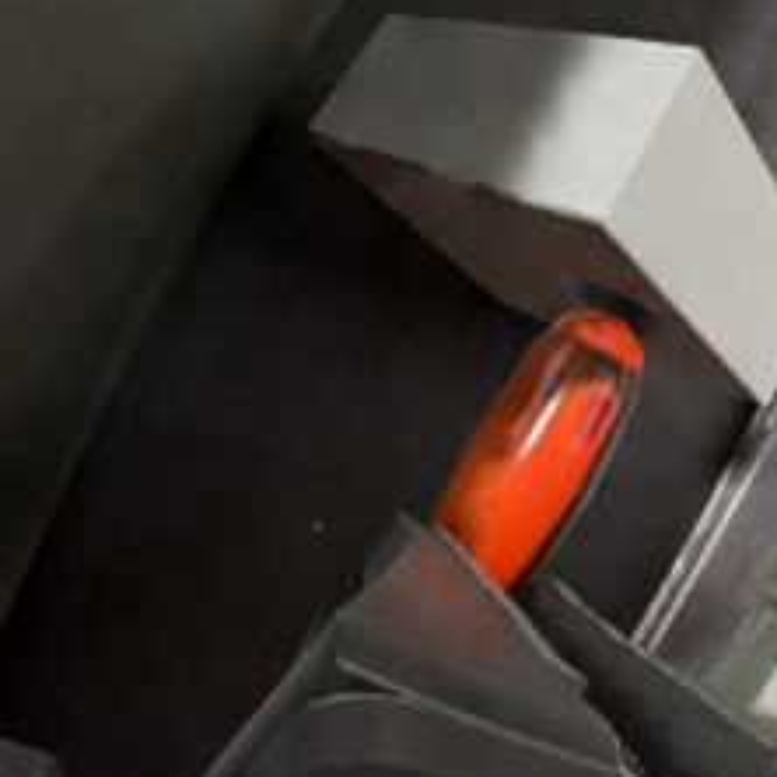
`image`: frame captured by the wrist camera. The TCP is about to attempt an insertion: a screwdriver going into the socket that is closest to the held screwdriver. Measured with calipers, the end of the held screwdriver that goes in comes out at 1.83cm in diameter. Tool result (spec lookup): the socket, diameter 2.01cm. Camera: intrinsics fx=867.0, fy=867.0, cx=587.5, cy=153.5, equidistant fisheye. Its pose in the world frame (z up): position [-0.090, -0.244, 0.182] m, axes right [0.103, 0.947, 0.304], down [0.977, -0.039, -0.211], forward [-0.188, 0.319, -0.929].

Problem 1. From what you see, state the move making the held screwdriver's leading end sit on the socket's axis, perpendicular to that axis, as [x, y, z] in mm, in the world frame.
[0.4, 0.6, -2.0]
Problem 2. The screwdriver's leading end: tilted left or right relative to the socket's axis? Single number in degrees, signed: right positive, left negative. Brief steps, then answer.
Leading end at (612, 320)
30 mm back along its center line: (514, 494)
If it were straight, that would be at (514, 494)
The difference has a component of 0.2 px right
At about 6.89 px/mm, that's 0.2 / 6.89 = 0.0 mm
Its back end leans asin(0.0 / 30) = 0° that way
Final answer: 0
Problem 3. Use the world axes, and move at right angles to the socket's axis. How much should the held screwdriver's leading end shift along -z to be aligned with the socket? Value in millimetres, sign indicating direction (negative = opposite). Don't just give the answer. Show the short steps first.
Move right ≈ 0.1 mm, along [0.57, 0.77, 0.28]
Move farther from the camera ≈ 2.1 mm, along [0.16, 0.22, -0.96]
z: 0.1 × 0.28 + 2.1 × -0.96 = -2.0 mm
Final answer: 2.0
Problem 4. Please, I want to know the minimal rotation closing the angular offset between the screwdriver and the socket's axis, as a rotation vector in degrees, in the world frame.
[0, 0, 0]
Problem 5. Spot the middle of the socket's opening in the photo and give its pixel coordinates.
(619, 309)
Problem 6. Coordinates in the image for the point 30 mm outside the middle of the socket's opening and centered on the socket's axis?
(523, 481)
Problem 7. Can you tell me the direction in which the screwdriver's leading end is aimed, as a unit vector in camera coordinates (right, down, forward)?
[0.48, -0.81, 0.33]
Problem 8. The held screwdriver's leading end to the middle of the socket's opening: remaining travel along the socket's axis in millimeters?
2.3 mm
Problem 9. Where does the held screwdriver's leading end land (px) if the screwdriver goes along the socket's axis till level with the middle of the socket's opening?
(620, 306)
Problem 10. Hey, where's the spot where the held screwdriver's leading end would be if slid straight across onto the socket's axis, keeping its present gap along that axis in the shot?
(612, 322)
